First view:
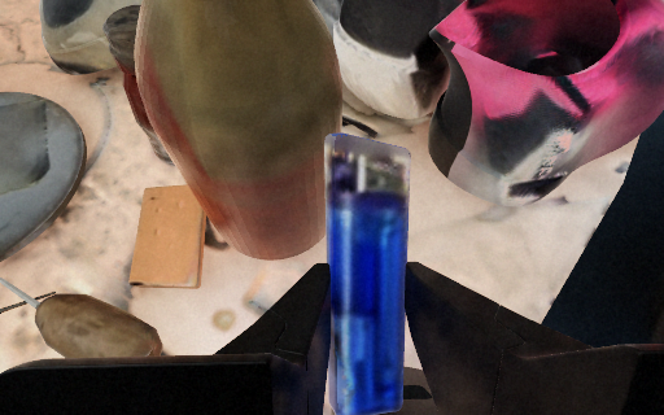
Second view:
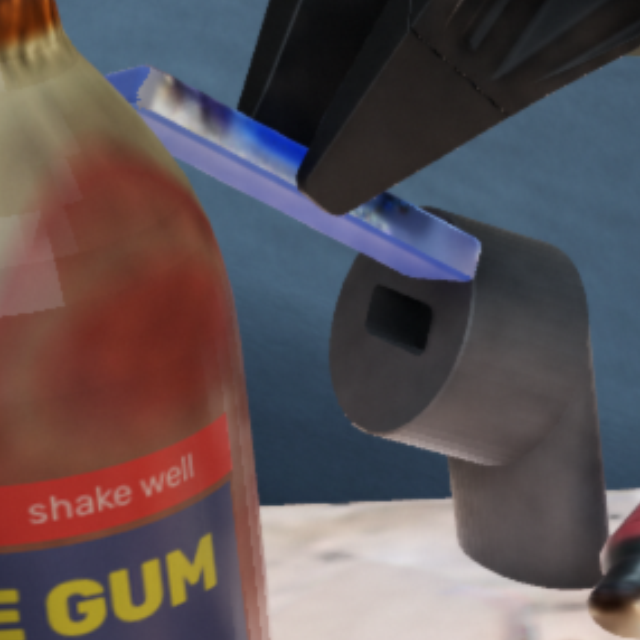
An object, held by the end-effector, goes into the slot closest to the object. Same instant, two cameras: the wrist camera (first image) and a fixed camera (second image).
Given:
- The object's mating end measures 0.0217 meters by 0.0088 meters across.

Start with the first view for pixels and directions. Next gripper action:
Tilt the object's back end 9 deg to the far side, pivoting on its leading end. Roll it 11 deg clockwise, as seen from its back end. Shift the object 10 mm right and 16 mm to the far side. Then slide it straight in.
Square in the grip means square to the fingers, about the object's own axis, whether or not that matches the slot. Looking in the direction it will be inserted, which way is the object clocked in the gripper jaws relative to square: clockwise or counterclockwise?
Counterclockwise
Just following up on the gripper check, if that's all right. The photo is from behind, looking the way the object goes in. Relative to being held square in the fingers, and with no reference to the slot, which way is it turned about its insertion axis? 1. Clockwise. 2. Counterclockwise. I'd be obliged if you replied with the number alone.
2
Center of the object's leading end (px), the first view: x=365, y=408
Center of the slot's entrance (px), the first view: x=396, y=392
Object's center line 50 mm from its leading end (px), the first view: x=366, y=249
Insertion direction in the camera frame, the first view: [0.00, 1.00, 0.00]
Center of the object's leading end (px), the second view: x=448, y=260
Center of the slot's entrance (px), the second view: x=398, y=319
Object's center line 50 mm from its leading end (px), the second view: x=248, y=156
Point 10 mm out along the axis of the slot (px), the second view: x=356, y=307
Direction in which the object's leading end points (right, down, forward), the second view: [0.76, 0.37, 0.53]
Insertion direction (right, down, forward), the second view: [0.82, 0.23, 0.52]
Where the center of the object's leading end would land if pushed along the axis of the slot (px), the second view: x=457, y=263
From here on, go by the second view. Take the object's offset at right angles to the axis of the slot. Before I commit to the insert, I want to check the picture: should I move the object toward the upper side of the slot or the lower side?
Move it toward the lower side in the picture.
